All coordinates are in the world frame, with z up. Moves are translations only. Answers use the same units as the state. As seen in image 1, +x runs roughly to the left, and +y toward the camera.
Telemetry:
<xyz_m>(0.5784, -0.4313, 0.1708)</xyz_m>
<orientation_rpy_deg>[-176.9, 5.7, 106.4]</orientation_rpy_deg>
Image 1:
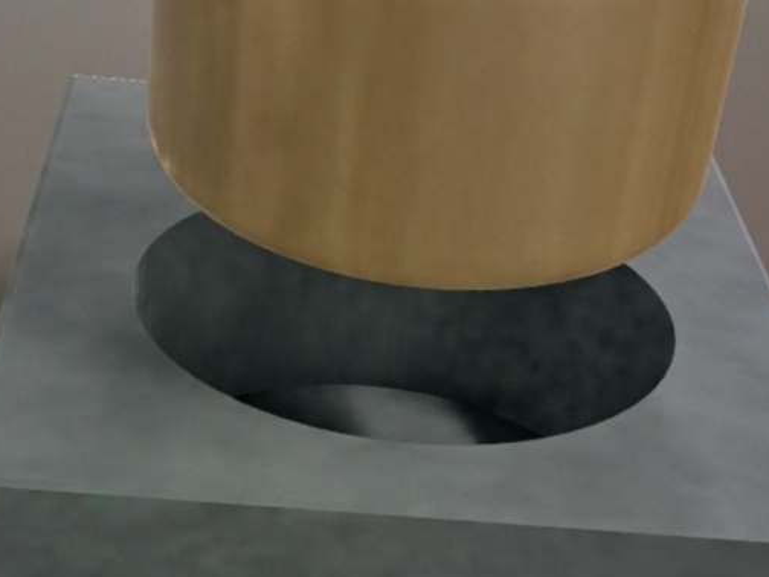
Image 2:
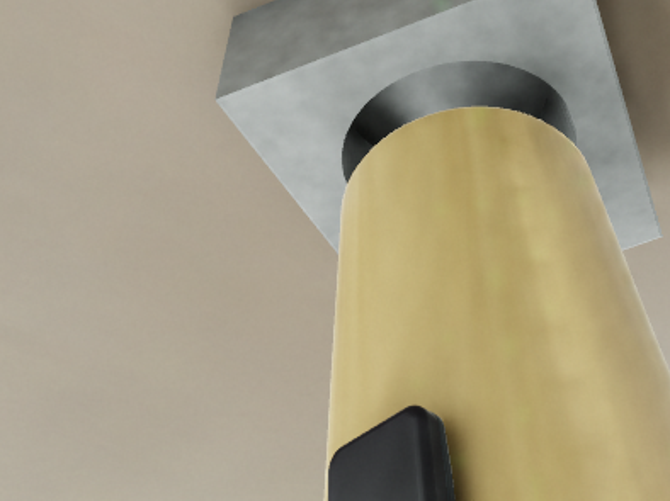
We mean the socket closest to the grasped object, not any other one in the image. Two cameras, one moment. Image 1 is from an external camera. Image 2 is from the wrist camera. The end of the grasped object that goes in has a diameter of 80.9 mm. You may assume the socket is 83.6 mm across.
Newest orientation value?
[-176.9, 5.7, 106.4]
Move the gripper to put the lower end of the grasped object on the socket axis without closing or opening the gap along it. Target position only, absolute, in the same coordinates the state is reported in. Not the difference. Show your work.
Now at (0.5784, -0.4313, 0.1708)
Move by (-0.0004, -0.0039, 0.0000)
x: 0.5784 - 0.0004 = 0.5780
y: -0.4313 - 0.0039 = -0.4352
z: 0.1708 + 0.0000 = 0.1708
Answer: (0.5780, -0.4352, 0.1708)
